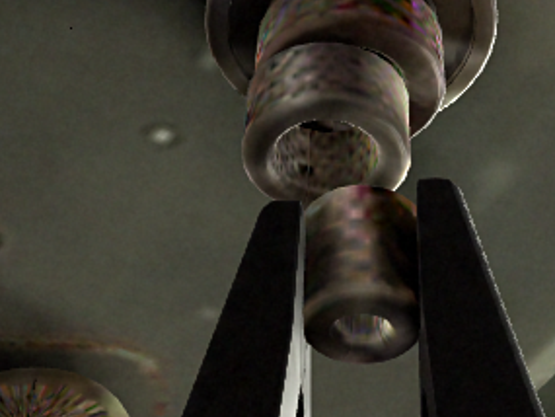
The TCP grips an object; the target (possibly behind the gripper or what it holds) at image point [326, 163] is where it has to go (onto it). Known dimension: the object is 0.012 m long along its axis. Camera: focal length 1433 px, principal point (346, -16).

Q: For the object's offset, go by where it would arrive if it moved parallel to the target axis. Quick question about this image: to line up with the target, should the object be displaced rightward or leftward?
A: It should be displaced leftward.
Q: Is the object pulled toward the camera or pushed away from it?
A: pushed
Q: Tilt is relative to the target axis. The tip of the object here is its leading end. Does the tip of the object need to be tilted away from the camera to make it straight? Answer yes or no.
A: yes
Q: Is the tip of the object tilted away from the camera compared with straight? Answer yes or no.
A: no
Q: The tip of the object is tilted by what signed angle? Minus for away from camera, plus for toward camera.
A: +5°
